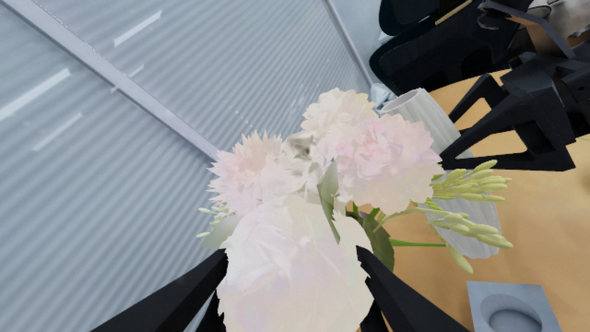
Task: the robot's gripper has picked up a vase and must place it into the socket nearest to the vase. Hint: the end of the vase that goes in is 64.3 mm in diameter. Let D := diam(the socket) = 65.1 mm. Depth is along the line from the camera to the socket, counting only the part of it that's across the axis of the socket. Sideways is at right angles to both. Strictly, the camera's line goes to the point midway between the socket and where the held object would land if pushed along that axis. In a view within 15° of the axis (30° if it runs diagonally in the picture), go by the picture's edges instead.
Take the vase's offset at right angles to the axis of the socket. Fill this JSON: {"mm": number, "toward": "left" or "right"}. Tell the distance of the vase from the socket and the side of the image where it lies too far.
{"mm": 6.6, "toward": "right"}
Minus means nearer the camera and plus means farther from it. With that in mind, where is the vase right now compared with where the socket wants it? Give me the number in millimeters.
-3.1 mm
